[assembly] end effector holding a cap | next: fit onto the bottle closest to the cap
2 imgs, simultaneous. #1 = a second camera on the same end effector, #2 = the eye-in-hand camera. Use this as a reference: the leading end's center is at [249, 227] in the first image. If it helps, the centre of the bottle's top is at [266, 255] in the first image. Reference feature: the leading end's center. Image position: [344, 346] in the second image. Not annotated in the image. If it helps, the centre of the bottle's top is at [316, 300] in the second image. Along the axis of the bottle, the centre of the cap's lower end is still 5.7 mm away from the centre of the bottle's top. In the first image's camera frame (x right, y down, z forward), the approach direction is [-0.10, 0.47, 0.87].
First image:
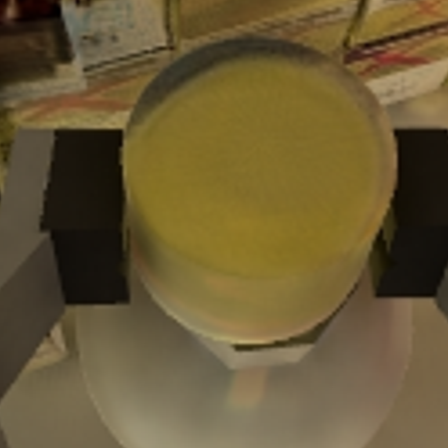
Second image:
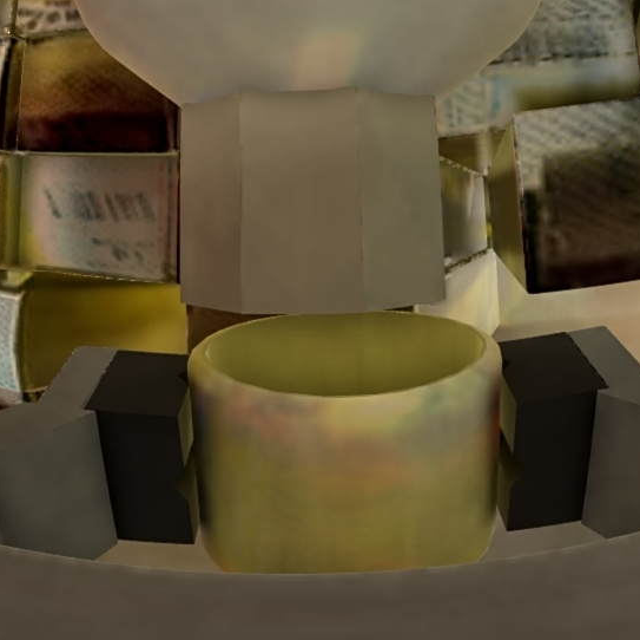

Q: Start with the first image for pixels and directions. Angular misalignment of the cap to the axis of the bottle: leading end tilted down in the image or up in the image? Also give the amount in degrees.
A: down, 9°

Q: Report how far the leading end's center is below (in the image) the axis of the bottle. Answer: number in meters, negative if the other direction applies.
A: -0.0026

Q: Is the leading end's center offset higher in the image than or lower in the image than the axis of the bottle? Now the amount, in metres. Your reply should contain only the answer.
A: higher, 0.0026 m
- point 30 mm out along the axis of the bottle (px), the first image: [287, 196]
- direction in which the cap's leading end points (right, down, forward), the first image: [-0.09, 0.61, 0.79]
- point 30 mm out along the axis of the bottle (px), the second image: [322, 552]
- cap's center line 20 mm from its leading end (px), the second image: [347, 498]
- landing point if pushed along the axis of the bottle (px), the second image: [342, 297]
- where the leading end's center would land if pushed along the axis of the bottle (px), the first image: [247, 237]

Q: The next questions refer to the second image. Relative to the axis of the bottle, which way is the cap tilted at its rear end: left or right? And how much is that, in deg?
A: 0°

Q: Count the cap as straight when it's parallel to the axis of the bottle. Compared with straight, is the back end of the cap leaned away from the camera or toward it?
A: Away from the camera
